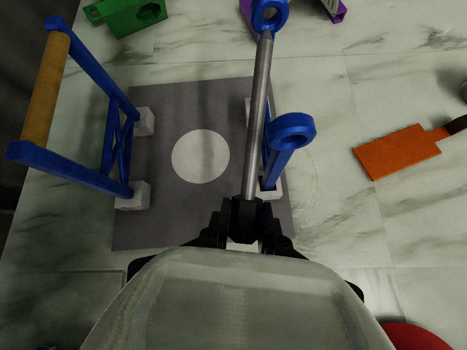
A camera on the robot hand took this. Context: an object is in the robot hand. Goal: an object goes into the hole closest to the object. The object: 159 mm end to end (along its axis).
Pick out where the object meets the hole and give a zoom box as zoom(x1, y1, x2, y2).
zoom(200, 0, 300, 100)
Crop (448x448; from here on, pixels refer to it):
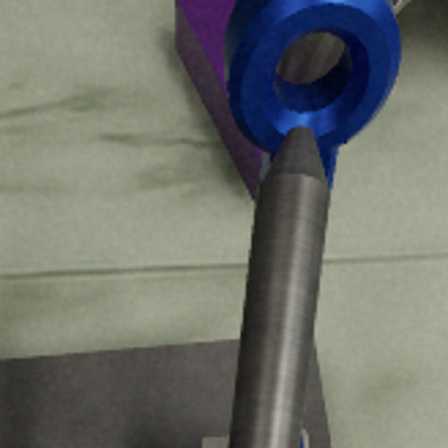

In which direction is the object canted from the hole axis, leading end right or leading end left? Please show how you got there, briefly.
Leading end at (300,131)
30 mm back along its center line: (277,327)
If it were straight, that would be at (324,276)
The difference has a component of 58.4 px left
At about 6.59 px/mm, that's 58.4 / 6.59 = 8.9 mm
Its rear end leans asin(8.9 / 30) = 17° that way, so its leading end points right
=> right

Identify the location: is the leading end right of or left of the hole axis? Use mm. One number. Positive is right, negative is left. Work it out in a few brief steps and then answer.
Leading end at (300,131), hole at (314,85)
Gap along the axis ≈ 9.0 mm
Pushed straight in, it lands at (293,91)
Its miss has a component of 22.0 px left
Scale that way ≈ 6.51 px/mm
Offset = 22.0 / 6.51 = 3.4 mm
=> -3.4

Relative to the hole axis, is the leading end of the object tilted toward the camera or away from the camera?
toward

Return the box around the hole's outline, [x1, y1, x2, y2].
[264, 31, 366, 134]

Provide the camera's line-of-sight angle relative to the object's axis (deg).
62 degrees

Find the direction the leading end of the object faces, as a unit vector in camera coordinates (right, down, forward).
[0.10, -0.99, -0.14]

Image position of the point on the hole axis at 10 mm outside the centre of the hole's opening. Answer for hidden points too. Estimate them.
(322,129)
